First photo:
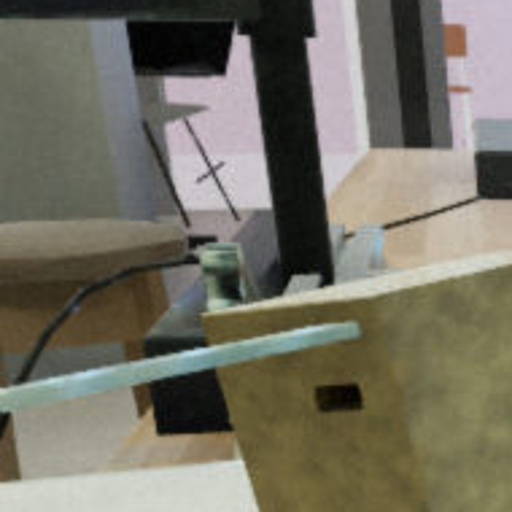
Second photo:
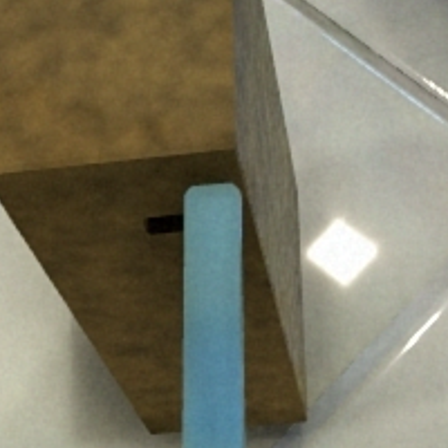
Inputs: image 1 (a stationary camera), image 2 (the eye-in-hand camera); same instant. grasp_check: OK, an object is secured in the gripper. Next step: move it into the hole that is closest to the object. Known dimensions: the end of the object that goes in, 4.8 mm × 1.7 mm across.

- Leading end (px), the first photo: (343, 330)
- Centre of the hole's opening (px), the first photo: (338, 398)
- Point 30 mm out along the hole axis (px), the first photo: (5, 501)
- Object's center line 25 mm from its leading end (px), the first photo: (61, 396)
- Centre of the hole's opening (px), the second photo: (174, 223)
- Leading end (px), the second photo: (212, 189)
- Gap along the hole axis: 1.9 mm
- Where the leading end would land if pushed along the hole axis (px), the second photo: (212, 170)
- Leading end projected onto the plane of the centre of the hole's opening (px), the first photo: (359, 325)
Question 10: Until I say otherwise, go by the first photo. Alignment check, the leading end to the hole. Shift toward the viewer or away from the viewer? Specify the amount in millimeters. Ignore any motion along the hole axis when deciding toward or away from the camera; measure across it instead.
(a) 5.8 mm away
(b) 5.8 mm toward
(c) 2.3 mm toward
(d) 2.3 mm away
a
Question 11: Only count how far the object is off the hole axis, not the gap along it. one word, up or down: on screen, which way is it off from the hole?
up
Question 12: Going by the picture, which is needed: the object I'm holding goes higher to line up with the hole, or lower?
lower
